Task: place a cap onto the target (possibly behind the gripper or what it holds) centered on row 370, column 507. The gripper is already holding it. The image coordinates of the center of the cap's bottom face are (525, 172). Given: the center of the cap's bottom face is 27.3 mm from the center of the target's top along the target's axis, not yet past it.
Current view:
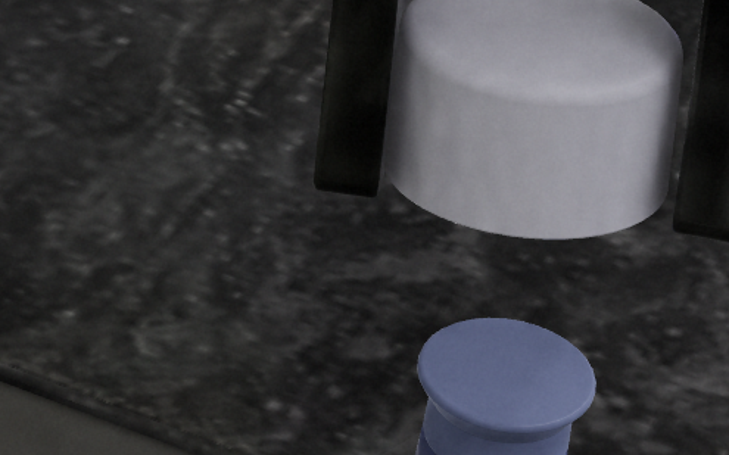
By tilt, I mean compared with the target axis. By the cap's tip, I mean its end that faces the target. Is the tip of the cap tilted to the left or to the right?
The tip is tilted to the right.
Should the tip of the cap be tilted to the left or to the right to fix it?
The tip should be tilted to the left.
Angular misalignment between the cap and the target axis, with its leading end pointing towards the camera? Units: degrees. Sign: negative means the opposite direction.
7.7
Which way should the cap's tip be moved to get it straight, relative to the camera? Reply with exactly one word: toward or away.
away
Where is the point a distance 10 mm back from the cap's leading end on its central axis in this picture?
(534, 91)
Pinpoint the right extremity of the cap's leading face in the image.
(667, 192)
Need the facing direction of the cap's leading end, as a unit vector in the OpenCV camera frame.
[-0.12, 0.86, 0.50]
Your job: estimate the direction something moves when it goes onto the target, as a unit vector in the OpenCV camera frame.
[-0.16, 0.78, 0.61]
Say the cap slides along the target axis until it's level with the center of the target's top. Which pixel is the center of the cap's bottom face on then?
(490, 367)
